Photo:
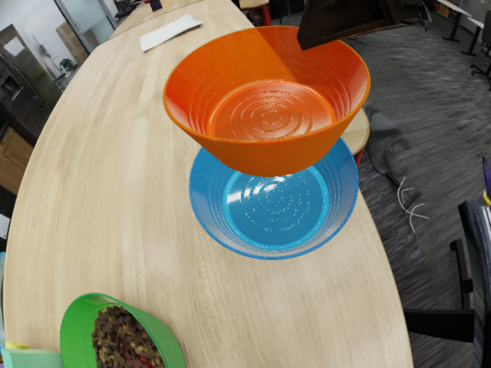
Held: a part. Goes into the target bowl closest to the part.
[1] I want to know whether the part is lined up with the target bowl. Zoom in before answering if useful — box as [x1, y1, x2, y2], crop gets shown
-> [100, 0, 390, 290]
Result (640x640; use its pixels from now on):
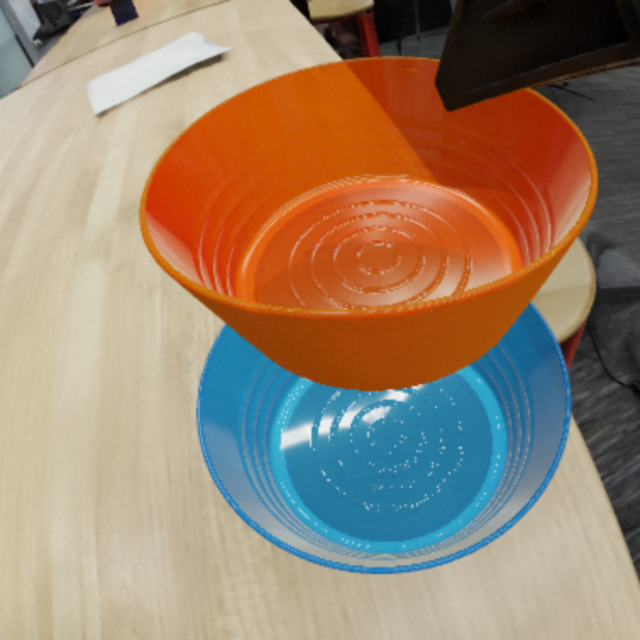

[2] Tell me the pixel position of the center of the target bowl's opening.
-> (380, 375)

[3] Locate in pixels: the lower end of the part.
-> (378, 265)

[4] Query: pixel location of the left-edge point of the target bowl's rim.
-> (201, 392)

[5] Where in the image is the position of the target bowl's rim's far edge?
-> (367, 245)

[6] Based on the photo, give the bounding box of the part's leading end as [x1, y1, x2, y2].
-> [237, 180, 523, 393]

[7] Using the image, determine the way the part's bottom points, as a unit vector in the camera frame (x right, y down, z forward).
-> [0.17, 0.46, 0.87]

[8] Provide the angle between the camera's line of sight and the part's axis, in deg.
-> 44°

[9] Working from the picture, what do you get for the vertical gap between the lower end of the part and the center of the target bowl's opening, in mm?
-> 13.0 mm

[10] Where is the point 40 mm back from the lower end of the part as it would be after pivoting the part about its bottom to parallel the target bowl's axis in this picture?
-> (366, 162)

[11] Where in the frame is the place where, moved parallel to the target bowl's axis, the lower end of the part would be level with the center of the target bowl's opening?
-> (380, 291)

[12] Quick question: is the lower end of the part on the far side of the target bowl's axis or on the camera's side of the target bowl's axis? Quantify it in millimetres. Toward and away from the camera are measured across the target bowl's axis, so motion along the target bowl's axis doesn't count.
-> Far side, 34.2 mm

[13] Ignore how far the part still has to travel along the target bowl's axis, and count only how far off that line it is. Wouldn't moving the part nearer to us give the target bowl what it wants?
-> Yes

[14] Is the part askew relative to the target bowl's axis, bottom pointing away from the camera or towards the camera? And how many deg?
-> Away, 1°

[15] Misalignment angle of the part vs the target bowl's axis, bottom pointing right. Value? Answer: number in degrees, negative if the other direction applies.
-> 0
